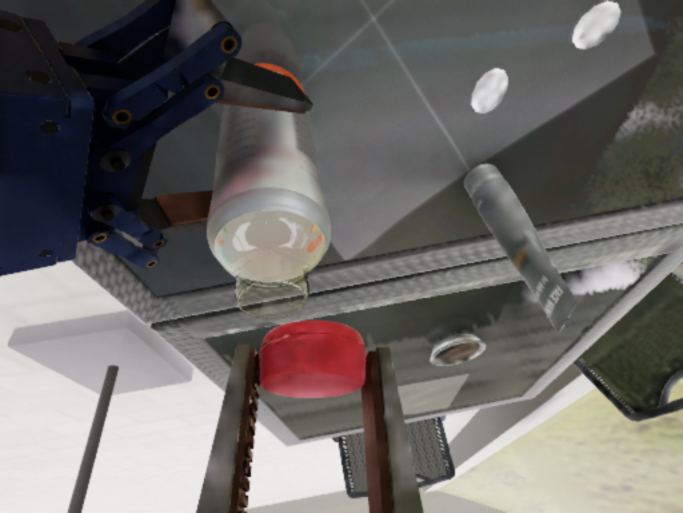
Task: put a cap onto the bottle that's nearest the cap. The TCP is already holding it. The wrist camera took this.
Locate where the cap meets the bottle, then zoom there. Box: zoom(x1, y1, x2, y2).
zoom(220, 210, 460, 450)
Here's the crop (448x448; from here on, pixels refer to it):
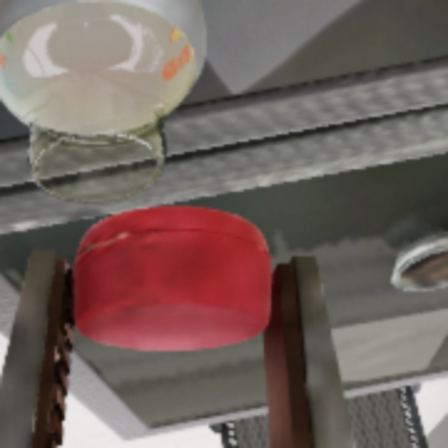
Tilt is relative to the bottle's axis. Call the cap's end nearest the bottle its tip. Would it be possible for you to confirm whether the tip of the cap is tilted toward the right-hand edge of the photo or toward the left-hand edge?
It is tilted toward the right-hand edge.
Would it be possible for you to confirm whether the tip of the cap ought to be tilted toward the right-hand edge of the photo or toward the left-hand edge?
It ought to be tilted toward the left-hand edge.
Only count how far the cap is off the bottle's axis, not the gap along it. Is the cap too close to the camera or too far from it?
Too close
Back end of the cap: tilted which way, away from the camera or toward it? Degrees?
Away from the camera, 5°
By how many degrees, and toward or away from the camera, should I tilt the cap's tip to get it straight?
5 degrees, away from the camera.
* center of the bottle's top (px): (99, 170)
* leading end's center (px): (174, 240)
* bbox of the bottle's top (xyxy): [31, 131, 163, 203]
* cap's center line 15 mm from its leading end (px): (173, 314)
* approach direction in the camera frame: [-0.15, -0.77, 0.63]
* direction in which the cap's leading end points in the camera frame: [-0.03, -0.82, 0.57]
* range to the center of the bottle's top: 15.1 cm
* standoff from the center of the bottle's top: 21.3 mm
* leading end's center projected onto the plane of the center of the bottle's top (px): (164, 154)
